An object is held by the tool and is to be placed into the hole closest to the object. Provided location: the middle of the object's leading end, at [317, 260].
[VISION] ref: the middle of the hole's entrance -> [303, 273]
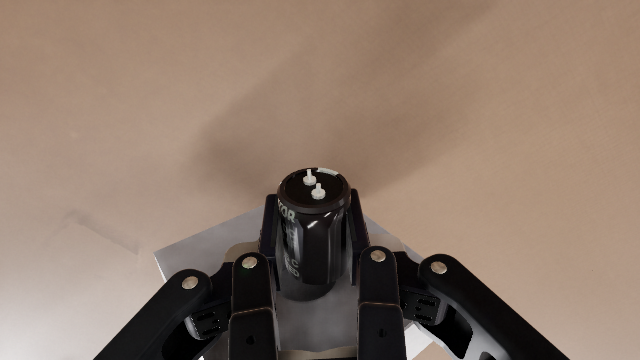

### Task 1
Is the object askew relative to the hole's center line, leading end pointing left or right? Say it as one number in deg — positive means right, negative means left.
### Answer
1
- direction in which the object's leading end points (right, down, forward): [0.02, 0.82, 0.58]
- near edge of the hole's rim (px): [304, 301]
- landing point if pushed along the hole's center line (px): [317, 264]
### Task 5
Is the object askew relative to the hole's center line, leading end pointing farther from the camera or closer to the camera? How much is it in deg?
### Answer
farther, 1 deg
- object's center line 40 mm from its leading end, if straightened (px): [315, 192]
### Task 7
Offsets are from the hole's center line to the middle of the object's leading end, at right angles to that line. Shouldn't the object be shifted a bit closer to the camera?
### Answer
Yes
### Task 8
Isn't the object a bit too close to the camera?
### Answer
No
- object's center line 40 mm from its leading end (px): [314, 194]
